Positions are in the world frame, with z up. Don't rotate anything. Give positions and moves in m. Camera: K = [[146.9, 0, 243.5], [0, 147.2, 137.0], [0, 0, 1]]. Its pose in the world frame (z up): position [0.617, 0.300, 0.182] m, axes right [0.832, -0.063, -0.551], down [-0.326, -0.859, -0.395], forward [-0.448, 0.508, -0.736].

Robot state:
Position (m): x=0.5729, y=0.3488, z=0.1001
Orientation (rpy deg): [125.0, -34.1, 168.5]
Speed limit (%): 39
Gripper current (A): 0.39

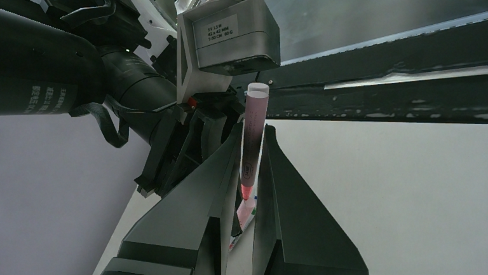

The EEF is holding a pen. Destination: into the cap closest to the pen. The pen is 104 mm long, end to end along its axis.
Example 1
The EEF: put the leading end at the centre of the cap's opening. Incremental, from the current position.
x=0.0021, y=-0.0016, z=-0.0034
